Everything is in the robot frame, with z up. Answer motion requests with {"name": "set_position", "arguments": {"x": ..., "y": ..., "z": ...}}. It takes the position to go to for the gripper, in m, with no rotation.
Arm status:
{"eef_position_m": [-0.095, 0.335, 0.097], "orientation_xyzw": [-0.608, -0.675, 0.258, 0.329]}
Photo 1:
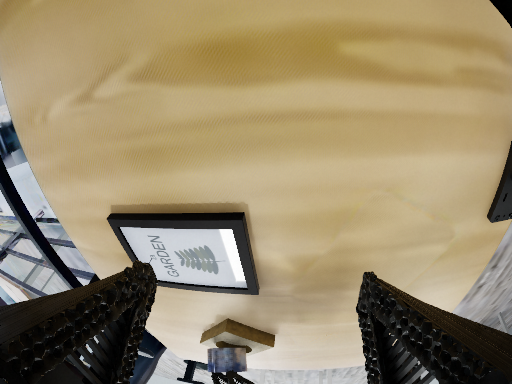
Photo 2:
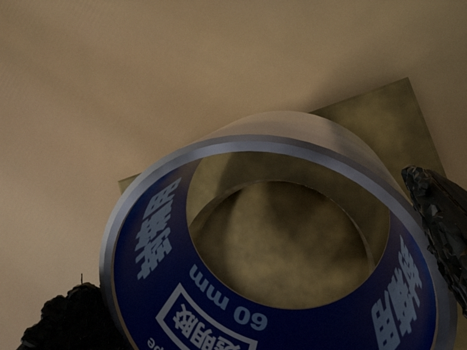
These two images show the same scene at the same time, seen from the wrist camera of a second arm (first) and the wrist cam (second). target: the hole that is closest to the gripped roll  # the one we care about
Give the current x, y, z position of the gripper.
[-0.095, 0.335, 0.097]

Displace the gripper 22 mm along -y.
{"name": "set_position", "arguments": {"x": -0.095, "y": 0.313, "z": 0.097}}
